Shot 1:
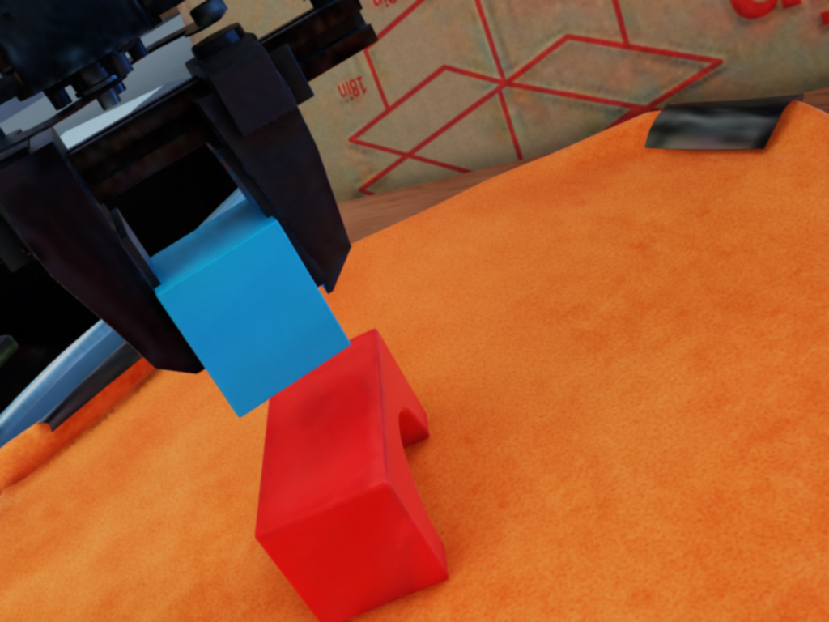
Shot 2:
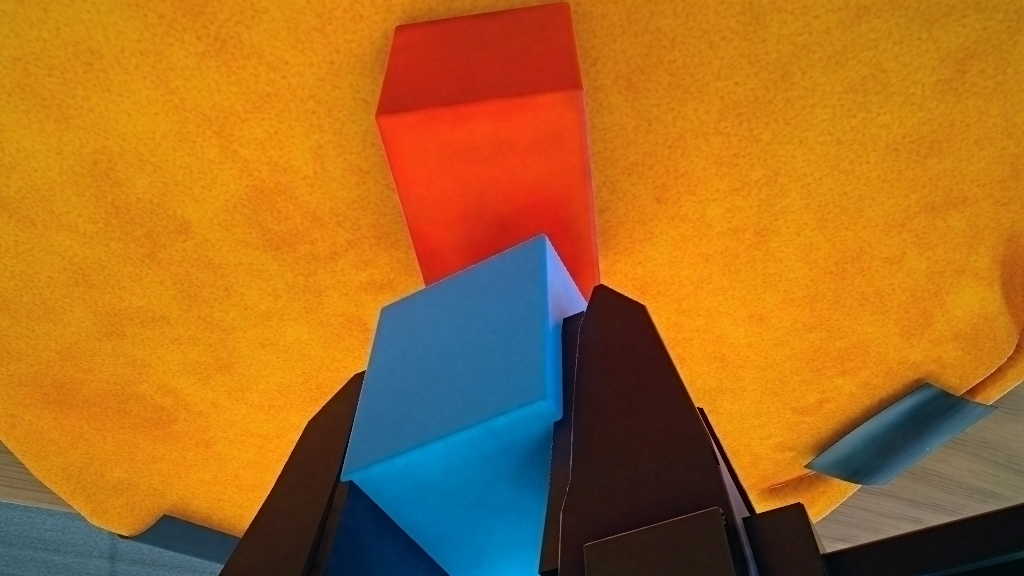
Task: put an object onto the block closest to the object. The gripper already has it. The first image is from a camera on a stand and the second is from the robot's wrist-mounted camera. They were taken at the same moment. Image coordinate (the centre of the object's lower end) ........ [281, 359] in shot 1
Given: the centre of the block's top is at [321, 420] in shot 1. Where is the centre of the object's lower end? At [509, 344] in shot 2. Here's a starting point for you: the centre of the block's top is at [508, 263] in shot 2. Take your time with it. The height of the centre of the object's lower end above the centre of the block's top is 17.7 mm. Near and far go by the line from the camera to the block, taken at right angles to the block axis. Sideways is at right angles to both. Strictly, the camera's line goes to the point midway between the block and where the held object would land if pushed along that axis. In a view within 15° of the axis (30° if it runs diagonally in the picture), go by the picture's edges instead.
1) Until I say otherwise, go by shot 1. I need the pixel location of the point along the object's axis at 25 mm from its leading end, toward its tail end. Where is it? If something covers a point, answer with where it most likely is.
[218, 260]
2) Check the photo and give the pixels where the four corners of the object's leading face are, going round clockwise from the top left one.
[216, 370], [316, 307], [353, 346], [239, 419]
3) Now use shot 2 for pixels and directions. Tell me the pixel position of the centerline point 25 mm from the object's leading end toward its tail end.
[505, 487]
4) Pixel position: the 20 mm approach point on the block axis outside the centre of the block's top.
[509, 356]
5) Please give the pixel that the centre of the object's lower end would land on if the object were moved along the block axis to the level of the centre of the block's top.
[508, 263]
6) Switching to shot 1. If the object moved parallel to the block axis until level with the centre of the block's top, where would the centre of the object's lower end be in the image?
[321, 420]
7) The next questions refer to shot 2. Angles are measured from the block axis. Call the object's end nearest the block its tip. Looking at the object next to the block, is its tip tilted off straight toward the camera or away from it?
Its tip is tilted off away from the camera.
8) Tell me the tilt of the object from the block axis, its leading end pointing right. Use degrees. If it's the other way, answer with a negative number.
2
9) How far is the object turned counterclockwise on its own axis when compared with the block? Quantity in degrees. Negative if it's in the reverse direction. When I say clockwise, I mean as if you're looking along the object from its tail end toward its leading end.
20
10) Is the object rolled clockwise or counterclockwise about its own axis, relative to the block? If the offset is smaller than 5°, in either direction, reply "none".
Counterclockwise
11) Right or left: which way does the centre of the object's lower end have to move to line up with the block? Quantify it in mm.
0.0 mm
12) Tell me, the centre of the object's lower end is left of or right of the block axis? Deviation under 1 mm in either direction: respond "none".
none
